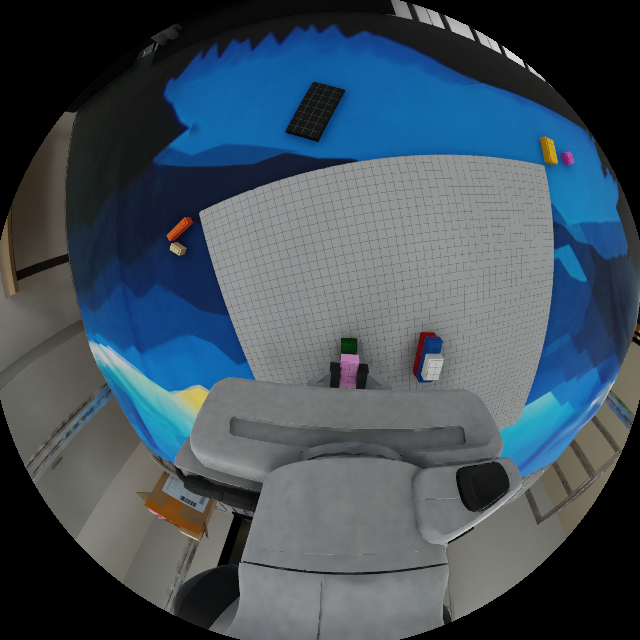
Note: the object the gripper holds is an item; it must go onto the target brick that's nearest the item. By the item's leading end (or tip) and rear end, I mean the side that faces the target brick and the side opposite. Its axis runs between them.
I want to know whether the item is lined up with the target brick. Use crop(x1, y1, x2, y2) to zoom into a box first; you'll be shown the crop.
crop(300, 320, 400, 420)
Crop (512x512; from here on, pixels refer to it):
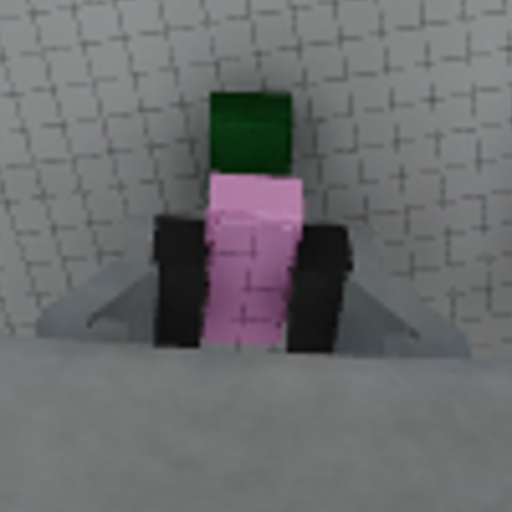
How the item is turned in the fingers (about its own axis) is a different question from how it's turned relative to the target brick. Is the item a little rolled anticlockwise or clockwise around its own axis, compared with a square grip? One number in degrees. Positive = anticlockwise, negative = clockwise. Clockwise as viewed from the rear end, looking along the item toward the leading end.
-1
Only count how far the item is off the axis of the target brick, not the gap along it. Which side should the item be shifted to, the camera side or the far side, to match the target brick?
The camera side, 2.2 mm.
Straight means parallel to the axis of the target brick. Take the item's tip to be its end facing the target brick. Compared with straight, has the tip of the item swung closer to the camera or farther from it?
closer
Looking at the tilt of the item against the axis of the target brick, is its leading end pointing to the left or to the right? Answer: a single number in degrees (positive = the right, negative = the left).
1
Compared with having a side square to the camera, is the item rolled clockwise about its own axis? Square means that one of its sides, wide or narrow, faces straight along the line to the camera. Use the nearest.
Yes
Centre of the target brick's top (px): (248, 194)
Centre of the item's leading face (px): (247, 243)
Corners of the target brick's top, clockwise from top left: (214, 124), (290, 126), (280, 259), (209, 257)
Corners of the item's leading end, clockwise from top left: (211, 172), (301, 178), (279, 306), (197, 301)
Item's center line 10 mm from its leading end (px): (247, 281)
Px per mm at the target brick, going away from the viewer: 4.5
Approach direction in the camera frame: [0.10, -0.38, 0.92]
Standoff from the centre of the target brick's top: 12.9 mm
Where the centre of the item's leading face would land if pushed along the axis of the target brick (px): (246, 204)
